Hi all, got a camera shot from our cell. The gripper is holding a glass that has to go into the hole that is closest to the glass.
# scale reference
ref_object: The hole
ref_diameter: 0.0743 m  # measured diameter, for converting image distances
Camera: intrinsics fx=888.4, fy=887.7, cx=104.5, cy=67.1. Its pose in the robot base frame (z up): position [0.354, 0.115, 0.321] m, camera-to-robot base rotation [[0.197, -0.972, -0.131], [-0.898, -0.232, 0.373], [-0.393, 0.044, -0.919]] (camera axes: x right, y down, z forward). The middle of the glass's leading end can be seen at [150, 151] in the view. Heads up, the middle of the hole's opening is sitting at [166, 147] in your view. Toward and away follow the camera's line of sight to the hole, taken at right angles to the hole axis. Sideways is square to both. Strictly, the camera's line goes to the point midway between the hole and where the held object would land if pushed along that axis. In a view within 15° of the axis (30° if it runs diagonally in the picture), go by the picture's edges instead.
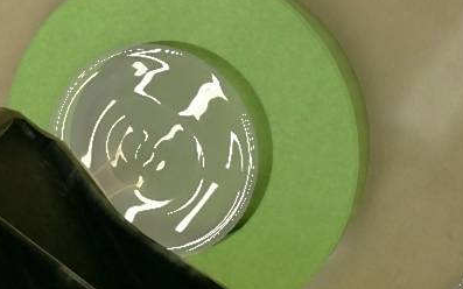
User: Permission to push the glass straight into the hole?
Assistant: Not yet. Tilt the glass's rear end 5° up in the image, pivoting on its leading end. Then guide it straight in.
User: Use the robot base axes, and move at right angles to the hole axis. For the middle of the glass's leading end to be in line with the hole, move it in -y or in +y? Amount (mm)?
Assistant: -y, 0.1 mm
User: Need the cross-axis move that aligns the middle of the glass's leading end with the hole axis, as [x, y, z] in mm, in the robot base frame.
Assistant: [-0.7, -0.1, 0.0]
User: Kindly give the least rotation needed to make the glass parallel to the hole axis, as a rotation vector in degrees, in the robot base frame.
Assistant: [-4, 4, 0]
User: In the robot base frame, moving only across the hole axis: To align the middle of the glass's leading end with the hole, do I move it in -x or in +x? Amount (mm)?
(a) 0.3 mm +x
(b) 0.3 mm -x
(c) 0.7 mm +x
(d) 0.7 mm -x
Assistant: d
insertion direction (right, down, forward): [0.39, -0.04, 0.92]
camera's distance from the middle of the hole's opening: 31.0 cm
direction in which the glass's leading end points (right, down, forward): [0.35, -0.12, 0.93]
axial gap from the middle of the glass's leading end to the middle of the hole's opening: 16.4 mm
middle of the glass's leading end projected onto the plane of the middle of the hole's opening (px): [166, 145]
